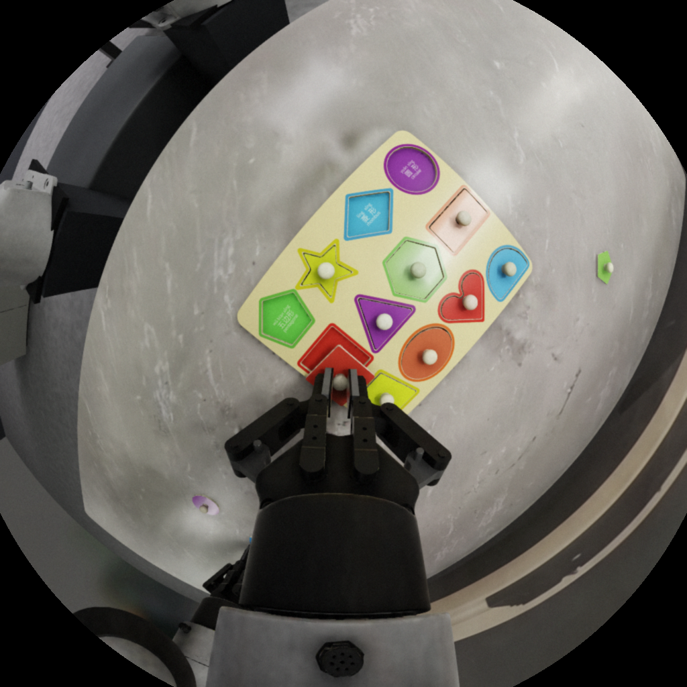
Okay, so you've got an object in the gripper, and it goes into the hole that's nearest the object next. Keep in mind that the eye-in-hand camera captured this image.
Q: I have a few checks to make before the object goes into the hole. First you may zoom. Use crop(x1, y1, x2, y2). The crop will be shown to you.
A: crop(240, 300, 390, 450)
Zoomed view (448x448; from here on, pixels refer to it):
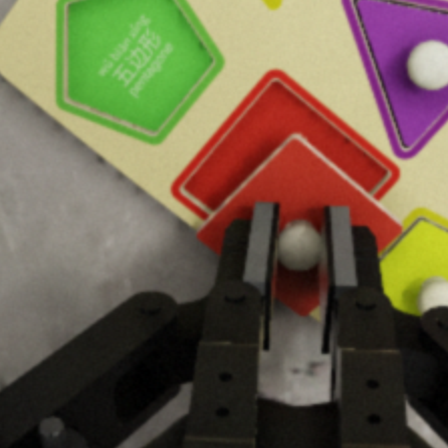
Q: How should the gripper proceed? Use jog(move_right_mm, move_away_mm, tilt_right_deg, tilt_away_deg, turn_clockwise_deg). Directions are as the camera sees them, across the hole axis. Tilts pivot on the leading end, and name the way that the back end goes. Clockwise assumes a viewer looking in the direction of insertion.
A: jog(-4.4, -11.5, 1, -7, -2)
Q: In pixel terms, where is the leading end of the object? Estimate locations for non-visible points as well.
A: (299, 227)
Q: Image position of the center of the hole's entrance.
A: (284, 182)
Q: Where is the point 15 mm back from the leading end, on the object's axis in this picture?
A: (298, 255)
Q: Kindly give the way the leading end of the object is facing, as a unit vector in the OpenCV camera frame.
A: [0.00, -0.39, 0.92]
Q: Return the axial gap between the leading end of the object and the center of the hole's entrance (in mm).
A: 6 mm
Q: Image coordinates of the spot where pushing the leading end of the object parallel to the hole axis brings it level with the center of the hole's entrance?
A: (299, 219)
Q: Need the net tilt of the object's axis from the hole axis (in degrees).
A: 7 degrees
